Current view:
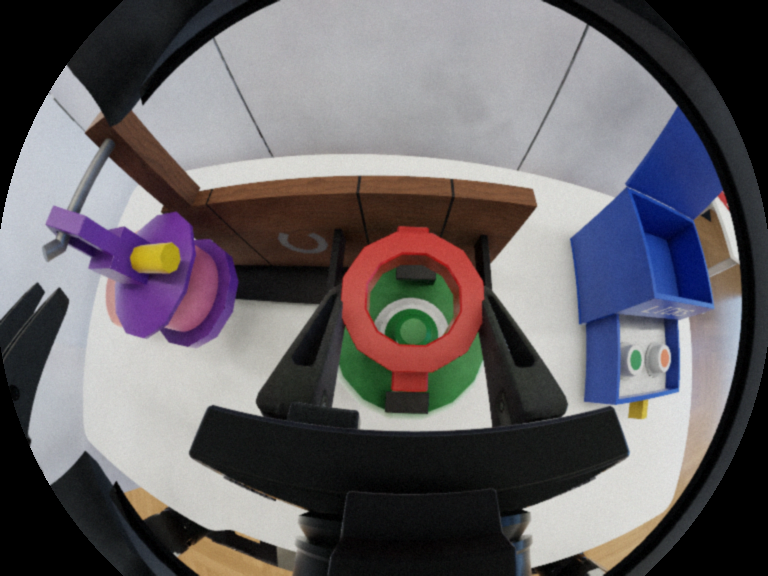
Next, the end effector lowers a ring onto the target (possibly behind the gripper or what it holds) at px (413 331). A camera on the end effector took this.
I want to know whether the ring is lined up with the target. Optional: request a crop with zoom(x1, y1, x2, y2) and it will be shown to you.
zoom(280, 180, 540, 440)
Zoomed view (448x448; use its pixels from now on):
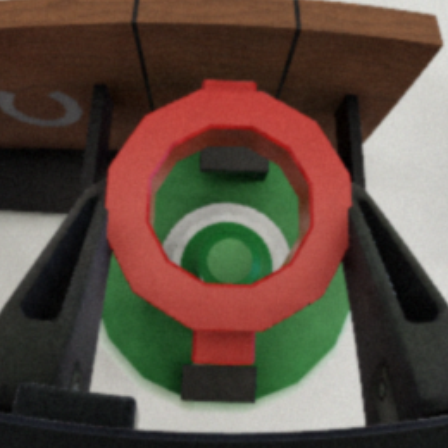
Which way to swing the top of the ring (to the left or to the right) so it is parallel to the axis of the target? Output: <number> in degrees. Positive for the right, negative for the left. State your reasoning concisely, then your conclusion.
Leading end at (227,215)
10 mm back along its center line: (229,206)
If it were straight, that would be at (229,206)
The difference has a component of 0.3 px to the right
At about 3.95 px/mm, that's 0.3 / 3.95 = 0.1 mm
Its top leans asin(0.1 / 10) = 1° that way, so its leading end points to the left
Final answer: -1
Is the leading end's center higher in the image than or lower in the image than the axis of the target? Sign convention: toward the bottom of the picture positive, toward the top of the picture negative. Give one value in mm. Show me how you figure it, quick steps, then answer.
Leading end at (227,215), target at (230,260)
Gap along the axis ≈ 18.4 mm
Pushed straight on, it lands at (223,228)
Its miss has a component of 32.1 px toward the top of the picture
Scale that way ≈ 3.18 px/mm
Offset = 32.1 / 3.18 = 10.1 mm
Final answer: -10.1
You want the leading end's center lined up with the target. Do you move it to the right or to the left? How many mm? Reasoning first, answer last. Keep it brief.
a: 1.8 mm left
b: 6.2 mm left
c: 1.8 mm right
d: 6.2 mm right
Leading end at (227,215), target at (230,260)
Gap along the axis ≈ 18.4 mm
Pushed straight on, it lands at (223,228)
Its miss has a component of 5.9 px to the left
Scale that way ≈ 3.22 px/mm
Offset = 5.9 / 3.22 = 1.8 mm
Final answer: c
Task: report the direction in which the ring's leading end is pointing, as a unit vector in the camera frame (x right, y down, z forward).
[0.03, 0.28, 0.96]
